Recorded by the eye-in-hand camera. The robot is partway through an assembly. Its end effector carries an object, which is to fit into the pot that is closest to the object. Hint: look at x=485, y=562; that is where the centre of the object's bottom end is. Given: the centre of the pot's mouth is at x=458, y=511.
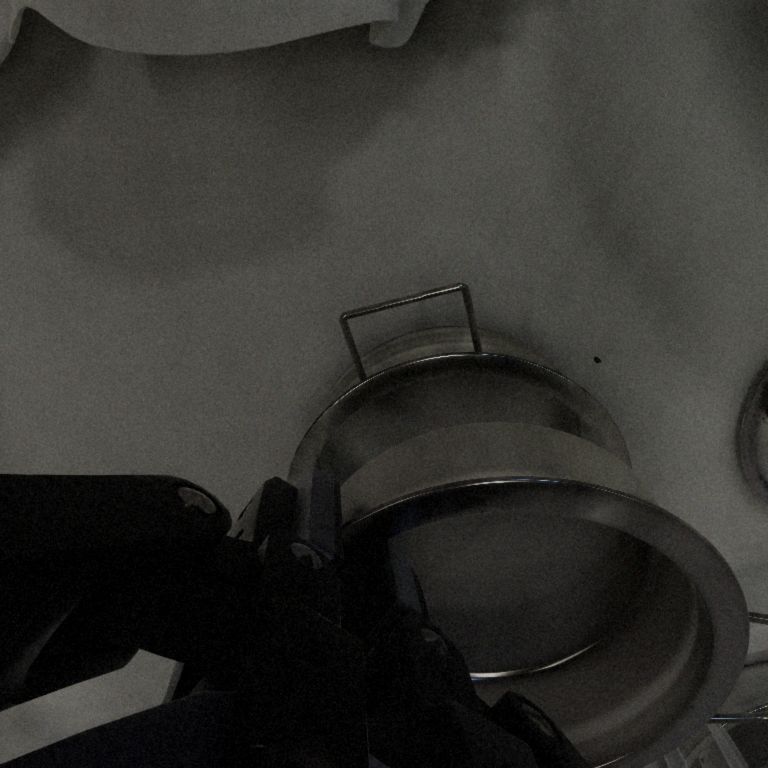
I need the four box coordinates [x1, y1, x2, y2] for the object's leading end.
[314, 418, 661, 674]
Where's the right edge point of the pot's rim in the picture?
x=613, y=483
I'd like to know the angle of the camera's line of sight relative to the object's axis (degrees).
45
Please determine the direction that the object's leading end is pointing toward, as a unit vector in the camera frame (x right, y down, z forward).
[0.02, -0.50, 0.86]
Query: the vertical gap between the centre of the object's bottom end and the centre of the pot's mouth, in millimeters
27
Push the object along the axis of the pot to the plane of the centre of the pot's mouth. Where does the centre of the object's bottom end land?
x=471, y=496
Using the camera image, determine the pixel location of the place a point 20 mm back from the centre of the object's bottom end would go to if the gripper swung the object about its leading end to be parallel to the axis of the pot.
x=499, y=626
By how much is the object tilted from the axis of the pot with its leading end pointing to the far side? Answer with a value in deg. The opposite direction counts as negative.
-2
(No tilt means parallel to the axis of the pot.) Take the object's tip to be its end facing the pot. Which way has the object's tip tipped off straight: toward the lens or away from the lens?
Toward the lens, by 2°.
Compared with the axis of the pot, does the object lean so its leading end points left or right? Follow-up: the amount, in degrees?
3 deg right
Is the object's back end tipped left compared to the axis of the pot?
yes
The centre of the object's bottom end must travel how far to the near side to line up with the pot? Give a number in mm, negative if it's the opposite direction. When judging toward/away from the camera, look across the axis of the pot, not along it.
-4
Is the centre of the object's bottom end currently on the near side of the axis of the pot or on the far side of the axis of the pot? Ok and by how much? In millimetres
4 mm to the near side
